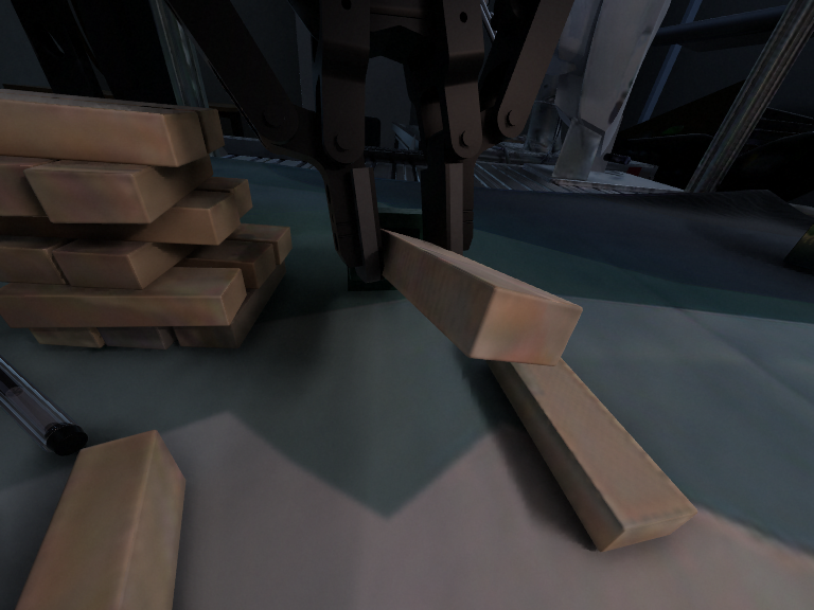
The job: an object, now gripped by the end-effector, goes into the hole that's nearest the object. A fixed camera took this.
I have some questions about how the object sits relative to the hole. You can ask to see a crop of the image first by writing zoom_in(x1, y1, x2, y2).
zoom_in(310, 150, 560, 400)
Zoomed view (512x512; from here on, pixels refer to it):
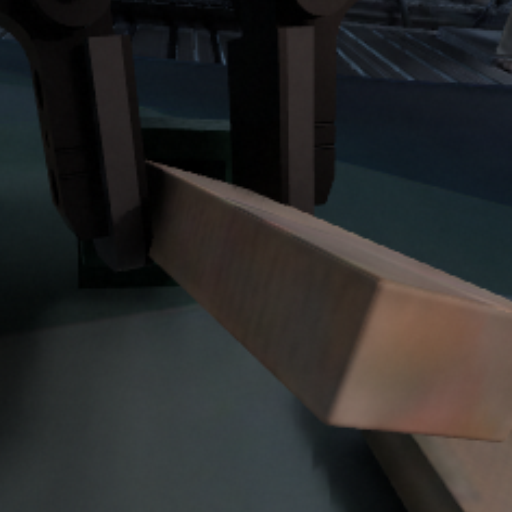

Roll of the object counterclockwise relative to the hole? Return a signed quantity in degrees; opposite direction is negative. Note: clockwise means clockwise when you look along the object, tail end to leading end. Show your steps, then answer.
Across its leading end, its midline runs from x=179, y=245 to x=199, y=174
Matched to the hole, that would run from x=187, y=245 to x=191, y=173
So it's rolled about 15° clockwise
Answer: -15

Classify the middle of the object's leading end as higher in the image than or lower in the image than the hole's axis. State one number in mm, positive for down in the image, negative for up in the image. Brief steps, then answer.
Leading end at x=189, y=210, hole at x=170, y=193
Gap along the axis ≈ 20.1 mm
Pushed straight in, it lands at x=171, y=192
Its miss has a component of 0.9 px up in the image
Scale that way ≈ 4.35 px/mm
Offset = 0.9 / 4.35 = 0.2 mm
Answer: -0.2

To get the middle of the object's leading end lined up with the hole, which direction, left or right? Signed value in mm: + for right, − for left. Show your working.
Leading end at x=189, y=210, hole at x=170, y=193
Gap along the axis ≈ 20.1 mm
Pushed straight in, it lands at x=171, y=192
Its miss has a component of 1.7 px right
Scale that way ≈ 4.28 px/mm
Offset = 1.7 / 4.28 = 0.4 mm
Answer: -0.4

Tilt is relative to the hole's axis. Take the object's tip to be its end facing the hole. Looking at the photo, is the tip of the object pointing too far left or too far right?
It's pointing too far left.

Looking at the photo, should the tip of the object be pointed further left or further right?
It should be pointed further right.

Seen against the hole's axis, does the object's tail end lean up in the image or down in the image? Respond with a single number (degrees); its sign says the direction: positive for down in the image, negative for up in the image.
1

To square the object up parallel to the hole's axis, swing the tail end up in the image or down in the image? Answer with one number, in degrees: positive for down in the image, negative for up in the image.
-1

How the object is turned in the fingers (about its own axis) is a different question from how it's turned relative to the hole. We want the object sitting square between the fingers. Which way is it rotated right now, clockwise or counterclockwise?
Right now it's rotated clockwise, by 21°.

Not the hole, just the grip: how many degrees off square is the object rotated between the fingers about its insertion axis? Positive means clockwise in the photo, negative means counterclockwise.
21°

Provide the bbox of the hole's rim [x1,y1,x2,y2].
[113, 157, 226, 226]

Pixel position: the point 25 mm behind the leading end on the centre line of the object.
x=240, y=242

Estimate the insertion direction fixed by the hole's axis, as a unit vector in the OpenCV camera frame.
[-0.22, -0.36, 0.91]

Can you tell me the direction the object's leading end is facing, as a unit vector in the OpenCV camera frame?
[-0.35, -0.36, 0.86]
